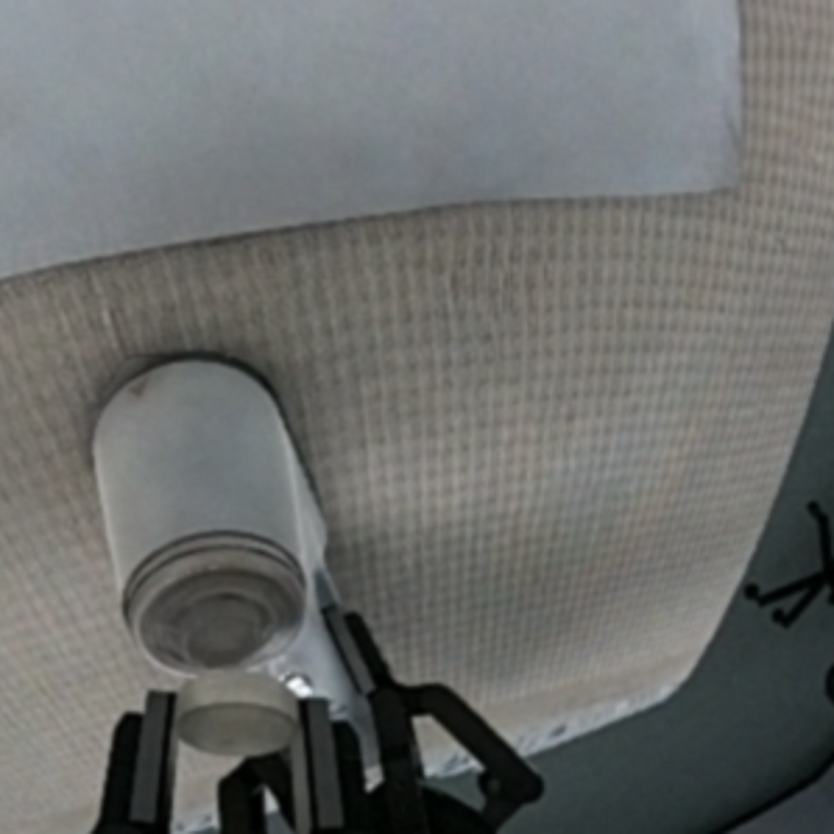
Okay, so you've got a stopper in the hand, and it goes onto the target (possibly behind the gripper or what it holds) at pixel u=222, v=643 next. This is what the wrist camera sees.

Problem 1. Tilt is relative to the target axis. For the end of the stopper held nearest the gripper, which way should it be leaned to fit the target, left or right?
right
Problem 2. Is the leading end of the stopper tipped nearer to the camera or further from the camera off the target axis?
nearer
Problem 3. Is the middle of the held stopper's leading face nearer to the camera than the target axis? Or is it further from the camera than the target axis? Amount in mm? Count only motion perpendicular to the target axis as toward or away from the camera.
nearer, 11 mm
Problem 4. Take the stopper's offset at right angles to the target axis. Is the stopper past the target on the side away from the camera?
No
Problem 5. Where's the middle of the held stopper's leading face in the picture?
[236, 702]
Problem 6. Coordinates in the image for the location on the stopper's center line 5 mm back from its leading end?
[236, 720]
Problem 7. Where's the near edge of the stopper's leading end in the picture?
[230, 670]
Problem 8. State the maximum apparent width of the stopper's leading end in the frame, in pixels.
123 px
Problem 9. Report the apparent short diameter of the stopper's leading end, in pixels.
59 px
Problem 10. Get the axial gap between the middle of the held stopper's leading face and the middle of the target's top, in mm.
29 mm
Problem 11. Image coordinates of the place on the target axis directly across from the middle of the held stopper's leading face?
[236, 727]
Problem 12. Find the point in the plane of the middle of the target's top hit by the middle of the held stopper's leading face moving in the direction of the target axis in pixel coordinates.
[221, 617]
